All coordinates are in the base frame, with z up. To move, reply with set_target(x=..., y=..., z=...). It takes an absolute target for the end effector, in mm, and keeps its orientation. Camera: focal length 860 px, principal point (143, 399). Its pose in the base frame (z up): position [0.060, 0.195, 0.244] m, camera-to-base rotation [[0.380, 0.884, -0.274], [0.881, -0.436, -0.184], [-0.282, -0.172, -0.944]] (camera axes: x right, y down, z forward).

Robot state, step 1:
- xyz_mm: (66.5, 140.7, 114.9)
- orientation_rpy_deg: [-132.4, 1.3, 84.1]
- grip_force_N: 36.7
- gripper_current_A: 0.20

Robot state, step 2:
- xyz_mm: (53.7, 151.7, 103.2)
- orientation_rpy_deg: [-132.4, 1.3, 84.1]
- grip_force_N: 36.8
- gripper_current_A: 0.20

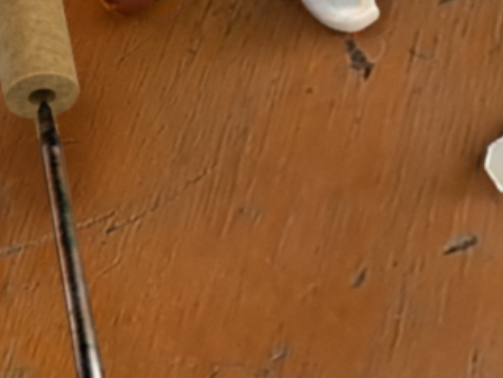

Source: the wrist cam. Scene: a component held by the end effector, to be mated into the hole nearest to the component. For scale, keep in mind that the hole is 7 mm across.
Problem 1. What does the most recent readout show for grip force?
36.8 N
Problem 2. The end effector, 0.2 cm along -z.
set_target(x=53.7, y=151.7, z=101.2)
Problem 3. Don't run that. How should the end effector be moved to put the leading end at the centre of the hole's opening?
set_target(x=52.3, y=152.0, z=103.5)
